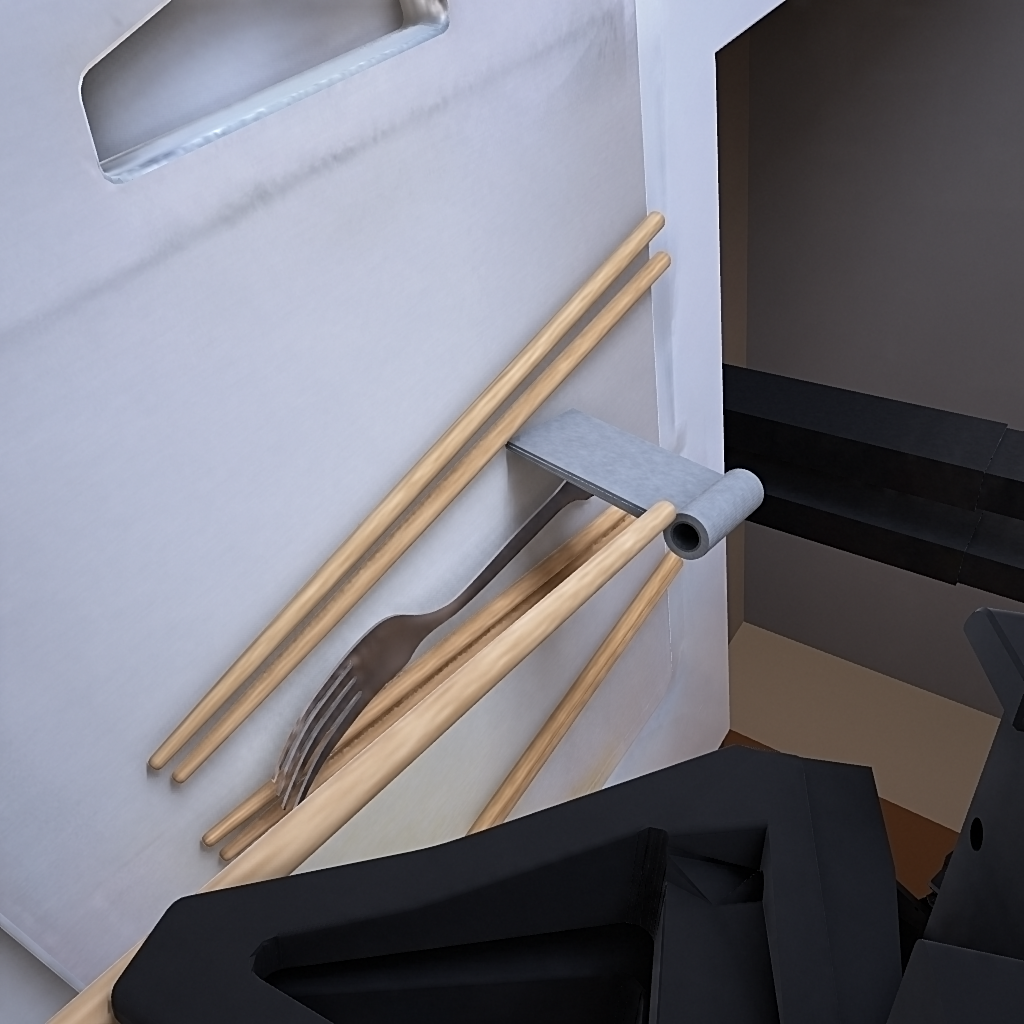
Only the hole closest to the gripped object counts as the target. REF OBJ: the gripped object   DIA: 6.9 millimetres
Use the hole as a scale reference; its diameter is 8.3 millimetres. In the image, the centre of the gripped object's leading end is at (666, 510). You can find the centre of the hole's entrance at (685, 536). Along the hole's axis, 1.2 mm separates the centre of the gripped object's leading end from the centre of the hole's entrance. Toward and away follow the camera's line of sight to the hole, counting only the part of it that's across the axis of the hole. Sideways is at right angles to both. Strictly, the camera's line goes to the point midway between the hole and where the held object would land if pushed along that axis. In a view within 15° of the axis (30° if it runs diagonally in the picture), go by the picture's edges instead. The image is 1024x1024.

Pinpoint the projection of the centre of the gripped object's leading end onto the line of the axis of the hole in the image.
(683, 538)

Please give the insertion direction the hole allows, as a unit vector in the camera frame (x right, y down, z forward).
[0.60, -0.36, 0.71]

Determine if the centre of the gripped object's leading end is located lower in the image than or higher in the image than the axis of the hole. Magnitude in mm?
Higher, 9.3 mm

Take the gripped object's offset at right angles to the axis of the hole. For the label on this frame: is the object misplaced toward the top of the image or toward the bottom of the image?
Top

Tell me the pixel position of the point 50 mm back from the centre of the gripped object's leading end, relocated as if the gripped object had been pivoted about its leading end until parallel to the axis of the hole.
(569, 583)

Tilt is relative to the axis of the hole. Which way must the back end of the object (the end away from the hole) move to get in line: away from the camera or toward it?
Away from the camera

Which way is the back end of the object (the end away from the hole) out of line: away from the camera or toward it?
Toward it

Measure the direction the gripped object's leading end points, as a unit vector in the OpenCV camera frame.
[0.49, -0.31, 0.81]

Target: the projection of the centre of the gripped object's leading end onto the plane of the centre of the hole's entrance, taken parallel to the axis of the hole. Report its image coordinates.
(668, 509)

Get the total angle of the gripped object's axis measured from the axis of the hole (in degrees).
9°
